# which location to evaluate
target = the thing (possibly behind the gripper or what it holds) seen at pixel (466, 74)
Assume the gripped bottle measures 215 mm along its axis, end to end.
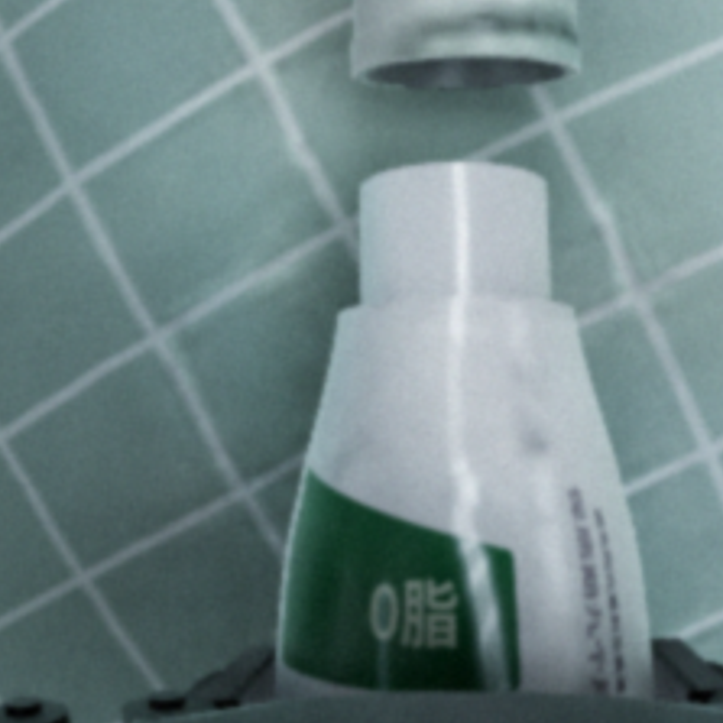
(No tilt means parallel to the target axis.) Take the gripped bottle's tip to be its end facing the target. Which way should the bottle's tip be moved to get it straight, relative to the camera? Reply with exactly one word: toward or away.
toward

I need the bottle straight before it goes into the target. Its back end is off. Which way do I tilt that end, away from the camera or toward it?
Away from the camera.

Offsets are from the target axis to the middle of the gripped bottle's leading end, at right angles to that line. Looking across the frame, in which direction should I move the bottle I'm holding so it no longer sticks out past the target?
To the right.
